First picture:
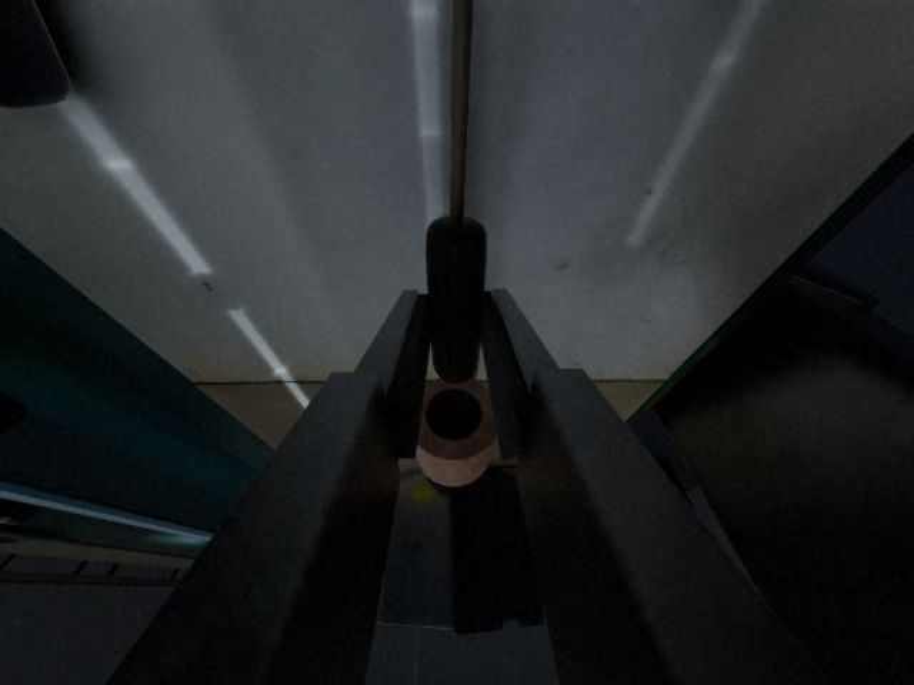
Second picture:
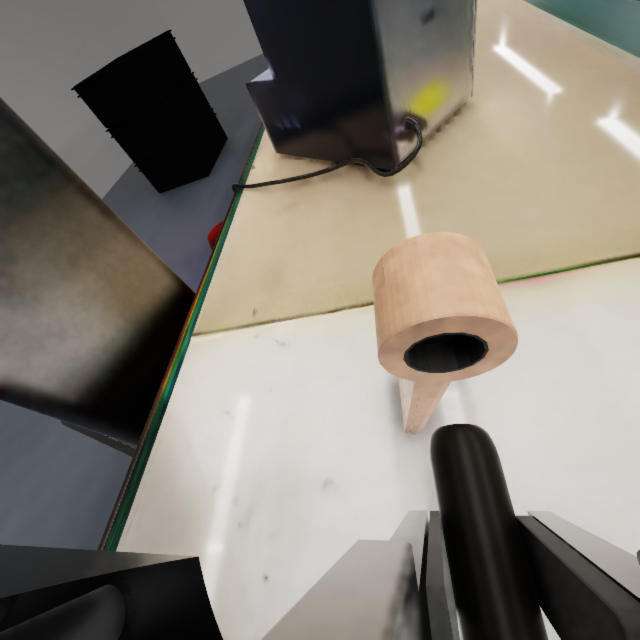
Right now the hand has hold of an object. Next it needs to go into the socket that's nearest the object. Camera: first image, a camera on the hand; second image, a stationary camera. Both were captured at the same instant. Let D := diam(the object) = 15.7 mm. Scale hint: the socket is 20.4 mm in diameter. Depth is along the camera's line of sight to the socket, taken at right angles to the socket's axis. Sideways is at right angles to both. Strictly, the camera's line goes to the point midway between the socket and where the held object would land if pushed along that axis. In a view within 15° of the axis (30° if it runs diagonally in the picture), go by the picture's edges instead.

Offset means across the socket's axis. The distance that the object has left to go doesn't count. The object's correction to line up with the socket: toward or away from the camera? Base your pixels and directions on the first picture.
Toward

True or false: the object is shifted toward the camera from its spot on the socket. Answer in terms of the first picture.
False

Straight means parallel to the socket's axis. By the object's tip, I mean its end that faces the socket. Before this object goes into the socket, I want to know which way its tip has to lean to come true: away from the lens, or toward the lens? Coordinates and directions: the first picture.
Toward the lens
